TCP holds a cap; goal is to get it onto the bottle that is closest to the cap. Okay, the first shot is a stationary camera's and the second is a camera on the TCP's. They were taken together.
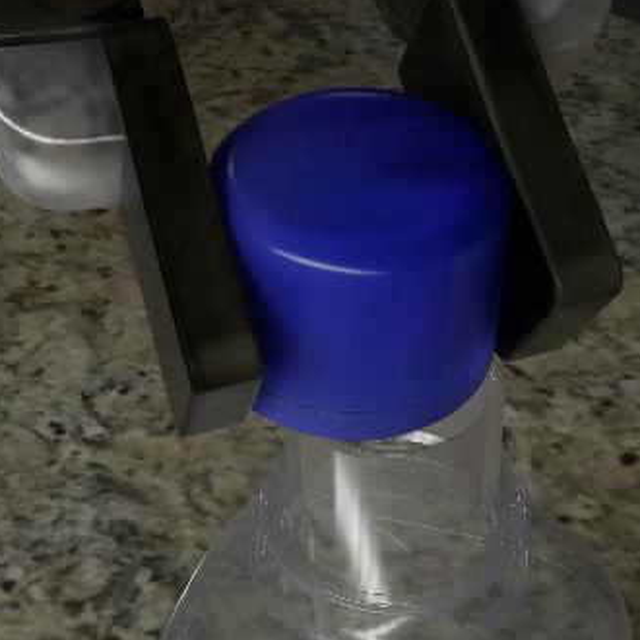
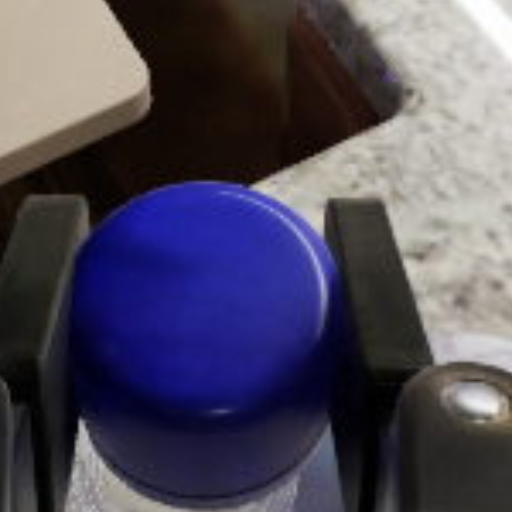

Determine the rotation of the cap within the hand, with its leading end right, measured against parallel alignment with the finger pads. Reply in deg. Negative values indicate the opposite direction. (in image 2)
1
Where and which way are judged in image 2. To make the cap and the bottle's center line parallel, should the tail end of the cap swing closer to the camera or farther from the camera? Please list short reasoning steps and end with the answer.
Leading end at [207, 385]
20 mm back along its center line: [203, 300]
If it were straight, that would be at [204, 318]
The difference has a component of 18.5 px farther from the camera
At about 8.76 px/mm, that's 18.5 / 8.76 = 2.1 mm
Its tail end leans asin(2.1 / 20) = 6° that way, so its leading end points closer to the camera
Answer: closer
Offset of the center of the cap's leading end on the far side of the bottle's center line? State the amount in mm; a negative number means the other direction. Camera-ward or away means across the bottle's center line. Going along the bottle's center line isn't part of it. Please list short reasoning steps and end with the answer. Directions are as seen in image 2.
Image 2: leading end at [207, 385], bottle at [171, 406]
Image 1: leading end at [351, 335], bottle at [393, 383]
Let g be the gap along the axis, d the offset away from image 2's camera, and s the offset to the right in image 2
s ≈ 4.7 mm
In image 2 it looks 1.7 mm out along the axis: 0.33 g + 0.94 d - 0.05 s = 1.7
In image 1 it looks 5.2 mm out along the axis: 0.76 g - 0.58 d - 0.3 s = 5.2
Solving: g = 8.1 mm, d = -0.8 mm
Answer: -0.8
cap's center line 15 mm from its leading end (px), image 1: [355, 228]
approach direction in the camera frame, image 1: [0.02, 0.78, 0.63]
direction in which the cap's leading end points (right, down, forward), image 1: [-0.02, 0.71, 0.71]
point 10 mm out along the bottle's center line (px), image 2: [167, 378]
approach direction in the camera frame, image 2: [-0.01, 0.56, 0.83]
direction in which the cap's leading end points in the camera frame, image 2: [0.00, 0.64, 0.77]
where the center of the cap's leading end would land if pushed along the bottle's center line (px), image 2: [208, 407]
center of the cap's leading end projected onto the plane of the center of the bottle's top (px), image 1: [352, 392]
